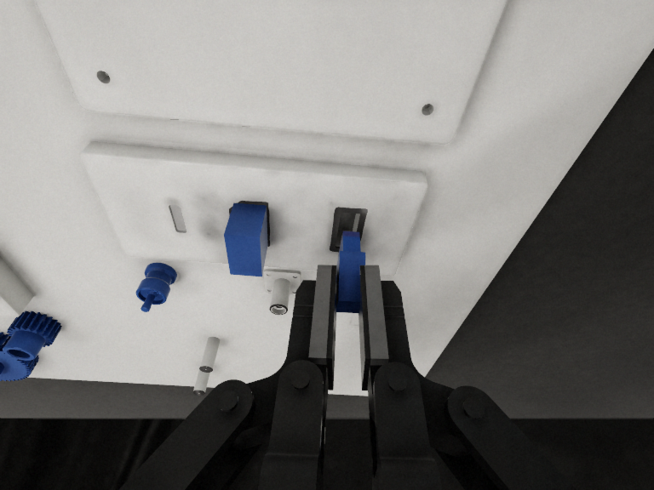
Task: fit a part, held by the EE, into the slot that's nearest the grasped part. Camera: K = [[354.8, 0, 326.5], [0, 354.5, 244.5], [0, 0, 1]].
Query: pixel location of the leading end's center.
(348, 245)
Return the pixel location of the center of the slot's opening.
(347, 231)
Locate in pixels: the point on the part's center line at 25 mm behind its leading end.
(349, 303)
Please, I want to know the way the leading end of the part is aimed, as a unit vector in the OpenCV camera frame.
[0.02, -0.83, 0.56]
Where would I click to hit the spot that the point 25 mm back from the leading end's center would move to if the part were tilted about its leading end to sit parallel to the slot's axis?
(349, 297)
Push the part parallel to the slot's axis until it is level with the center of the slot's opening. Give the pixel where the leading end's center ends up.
(348, 242)
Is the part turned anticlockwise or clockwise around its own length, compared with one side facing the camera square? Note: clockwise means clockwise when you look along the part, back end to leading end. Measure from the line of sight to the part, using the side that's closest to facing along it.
clockwise
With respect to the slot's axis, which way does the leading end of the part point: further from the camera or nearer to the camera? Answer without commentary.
nearer
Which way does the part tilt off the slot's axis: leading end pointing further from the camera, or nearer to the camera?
nearer
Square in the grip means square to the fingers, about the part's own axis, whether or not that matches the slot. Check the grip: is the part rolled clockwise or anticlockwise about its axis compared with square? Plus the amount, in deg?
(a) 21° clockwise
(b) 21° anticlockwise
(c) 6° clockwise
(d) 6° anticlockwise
c
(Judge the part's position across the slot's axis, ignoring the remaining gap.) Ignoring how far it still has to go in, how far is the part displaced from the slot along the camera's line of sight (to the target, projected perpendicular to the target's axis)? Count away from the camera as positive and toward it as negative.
+5.8 mm
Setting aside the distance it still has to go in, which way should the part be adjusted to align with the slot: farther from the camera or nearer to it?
Nearer
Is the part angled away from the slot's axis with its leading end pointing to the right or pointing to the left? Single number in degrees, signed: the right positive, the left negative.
1
